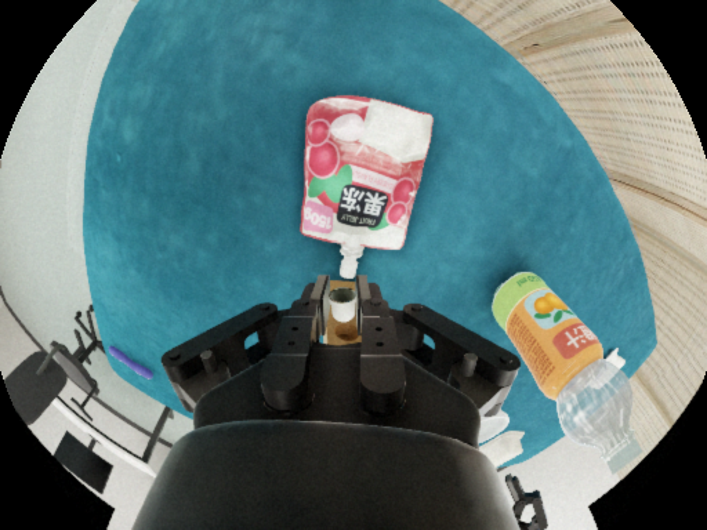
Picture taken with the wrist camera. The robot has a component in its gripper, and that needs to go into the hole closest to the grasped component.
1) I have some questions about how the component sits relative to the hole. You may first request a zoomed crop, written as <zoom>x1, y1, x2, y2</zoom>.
<zoom>250, 210, 390, 350</zoom>
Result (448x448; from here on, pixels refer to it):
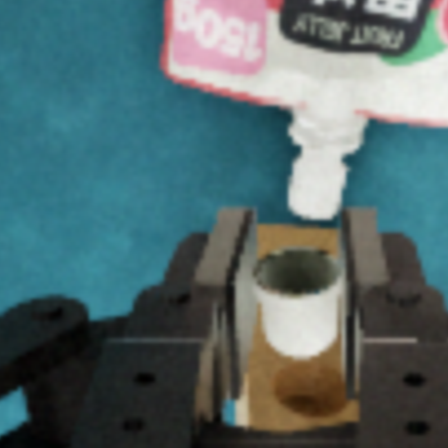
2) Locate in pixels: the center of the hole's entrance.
(312, 388)
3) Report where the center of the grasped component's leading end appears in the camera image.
(301, 337)
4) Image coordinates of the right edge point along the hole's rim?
(353, 395)
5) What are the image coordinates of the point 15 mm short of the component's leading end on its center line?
(297, 278)
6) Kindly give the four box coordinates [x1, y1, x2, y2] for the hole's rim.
[271, 361, 352, 417]
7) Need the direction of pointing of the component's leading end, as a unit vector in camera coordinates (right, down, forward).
[0.02, 0.87, 0.49]
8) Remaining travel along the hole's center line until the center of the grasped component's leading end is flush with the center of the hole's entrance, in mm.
10.2 mm
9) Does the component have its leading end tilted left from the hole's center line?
no
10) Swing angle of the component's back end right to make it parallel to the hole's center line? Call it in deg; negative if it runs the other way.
9
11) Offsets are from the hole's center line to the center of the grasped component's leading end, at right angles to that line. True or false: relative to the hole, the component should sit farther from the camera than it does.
False
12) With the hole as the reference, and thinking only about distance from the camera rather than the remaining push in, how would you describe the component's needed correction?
Closer to the camera
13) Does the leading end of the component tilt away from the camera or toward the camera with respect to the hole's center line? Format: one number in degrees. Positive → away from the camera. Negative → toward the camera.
3
